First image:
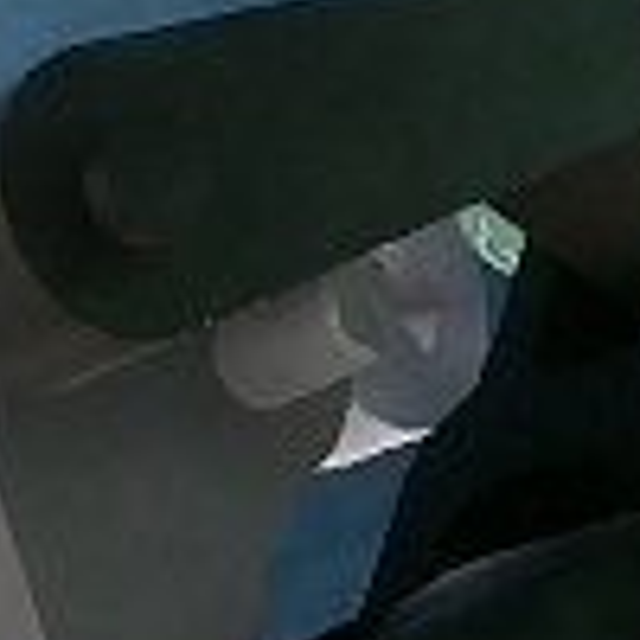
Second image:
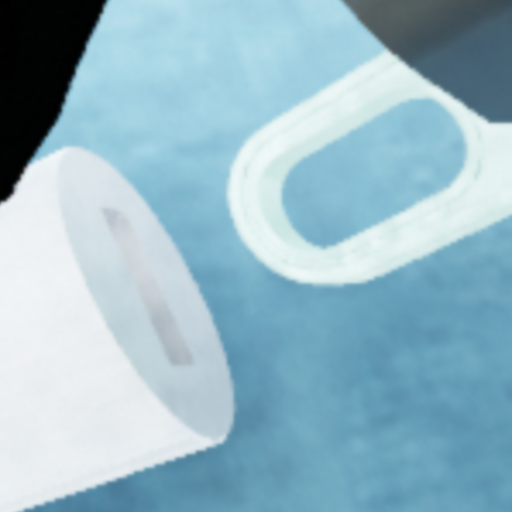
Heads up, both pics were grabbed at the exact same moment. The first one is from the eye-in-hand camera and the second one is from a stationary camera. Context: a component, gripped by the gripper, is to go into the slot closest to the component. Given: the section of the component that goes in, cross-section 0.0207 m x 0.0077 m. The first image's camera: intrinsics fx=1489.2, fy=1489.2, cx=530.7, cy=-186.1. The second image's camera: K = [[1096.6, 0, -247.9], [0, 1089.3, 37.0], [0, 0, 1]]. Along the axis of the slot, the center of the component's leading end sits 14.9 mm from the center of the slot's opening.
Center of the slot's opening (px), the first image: (389, 265)
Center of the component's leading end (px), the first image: (480, 225)
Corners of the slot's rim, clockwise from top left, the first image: (352, 178), (448, 304), (428, 353), (327, 222)
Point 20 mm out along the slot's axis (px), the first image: (514, 212)
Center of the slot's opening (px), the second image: (147, 284)
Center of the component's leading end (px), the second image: (251, 236)
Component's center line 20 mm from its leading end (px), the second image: (399, 157)
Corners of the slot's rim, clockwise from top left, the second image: (99, 205), (125, 212), (196, 366), (171, 365)
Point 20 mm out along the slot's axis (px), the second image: (291, 222)
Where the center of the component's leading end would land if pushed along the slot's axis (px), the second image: (145, 282)
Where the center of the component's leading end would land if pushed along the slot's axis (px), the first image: (388, 263)

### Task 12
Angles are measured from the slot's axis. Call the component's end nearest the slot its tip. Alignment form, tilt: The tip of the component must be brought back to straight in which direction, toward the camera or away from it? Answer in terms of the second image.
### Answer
The tip must be brought back 9.1° toward the camera.

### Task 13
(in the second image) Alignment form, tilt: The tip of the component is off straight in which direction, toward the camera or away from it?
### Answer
The tip is off straight by 9.1° away from the camera.

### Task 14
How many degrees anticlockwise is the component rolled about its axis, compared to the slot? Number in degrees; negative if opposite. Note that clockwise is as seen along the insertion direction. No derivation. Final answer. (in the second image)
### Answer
+0.3

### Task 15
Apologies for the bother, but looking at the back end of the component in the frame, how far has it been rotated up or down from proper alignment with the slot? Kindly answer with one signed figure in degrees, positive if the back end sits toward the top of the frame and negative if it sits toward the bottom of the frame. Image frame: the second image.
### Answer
+4.2°

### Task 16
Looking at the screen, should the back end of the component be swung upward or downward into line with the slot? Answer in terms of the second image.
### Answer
downward
